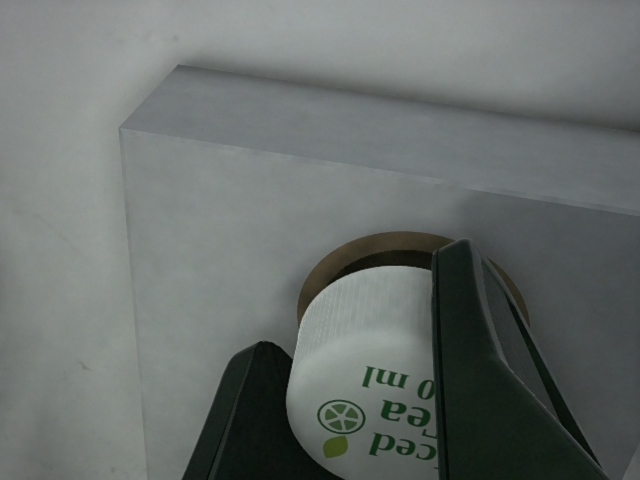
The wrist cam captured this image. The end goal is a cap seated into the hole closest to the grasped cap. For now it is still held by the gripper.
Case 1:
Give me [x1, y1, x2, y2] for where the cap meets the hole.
[220, 100, 600, 480]
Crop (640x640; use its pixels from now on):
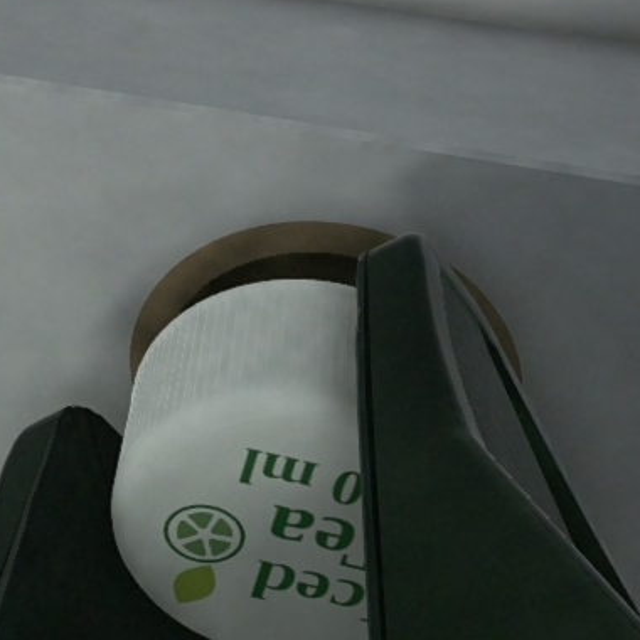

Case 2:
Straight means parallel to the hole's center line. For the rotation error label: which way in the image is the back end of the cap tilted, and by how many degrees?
Right, 3.5°

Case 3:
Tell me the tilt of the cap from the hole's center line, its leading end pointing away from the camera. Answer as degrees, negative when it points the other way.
+0.8

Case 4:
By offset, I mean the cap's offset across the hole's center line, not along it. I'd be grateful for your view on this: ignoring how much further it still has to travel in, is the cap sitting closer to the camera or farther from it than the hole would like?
closer

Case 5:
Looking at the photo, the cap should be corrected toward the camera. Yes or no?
No

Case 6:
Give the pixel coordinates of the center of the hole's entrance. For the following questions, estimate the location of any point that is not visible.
(320, 385)

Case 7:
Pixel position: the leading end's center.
(301, 418)

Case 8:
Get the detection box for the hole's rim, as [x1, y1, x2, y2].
[163, 252, 484, 501]

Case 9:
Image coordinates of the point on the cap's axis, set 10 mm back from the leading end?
(296, 497)

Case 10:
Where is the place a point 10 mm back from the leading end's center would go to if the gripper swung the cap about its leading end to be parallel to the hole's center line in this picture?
(288, 497)

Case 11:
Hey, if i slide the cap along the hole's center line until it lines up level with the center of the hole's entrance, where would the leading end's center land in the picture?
(312, 346)
